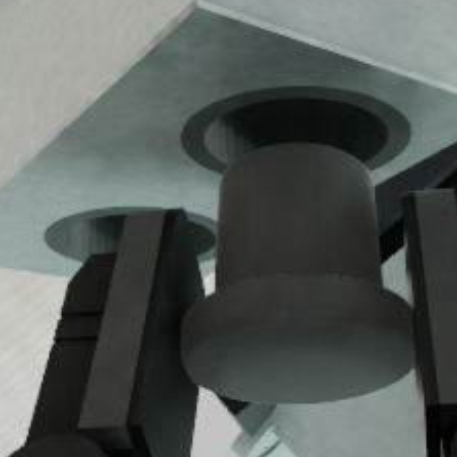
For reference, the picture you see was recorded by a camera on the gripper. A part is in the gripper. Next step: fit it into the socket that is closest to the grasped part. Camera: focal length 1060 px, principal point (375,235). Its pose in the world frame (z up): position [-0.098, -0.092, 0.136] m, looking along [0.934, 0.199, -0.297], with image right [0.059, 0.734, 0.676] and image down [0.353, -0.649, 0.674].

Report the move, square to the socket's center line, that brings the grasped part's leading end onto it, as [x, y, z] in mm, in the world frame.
[0.2, 0.2, 0.2]
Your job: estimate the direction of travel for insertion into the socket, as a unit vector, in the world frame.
[-0.02, 0.63, -0.77]
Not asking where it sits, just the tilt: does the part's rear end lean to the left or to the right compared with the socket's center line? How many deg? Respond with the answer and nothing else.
0°
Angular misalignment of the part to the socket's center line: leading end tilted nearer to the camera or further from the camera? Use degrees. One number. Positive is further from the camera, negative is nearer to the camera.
9
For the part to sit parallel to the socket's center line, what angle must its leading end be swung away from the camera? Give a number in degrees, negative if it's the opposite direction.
-9
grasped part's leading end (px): (296,180)
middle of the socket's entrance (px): (297,140)
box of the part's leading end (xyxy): [219, 137, 372, 219]
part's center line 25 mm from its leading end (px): (300,347)
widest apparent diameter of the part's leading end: 153 px
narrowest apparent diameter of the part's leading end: 81 px
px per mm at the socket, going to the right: 7.1
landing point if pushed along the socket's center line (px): (295,139)
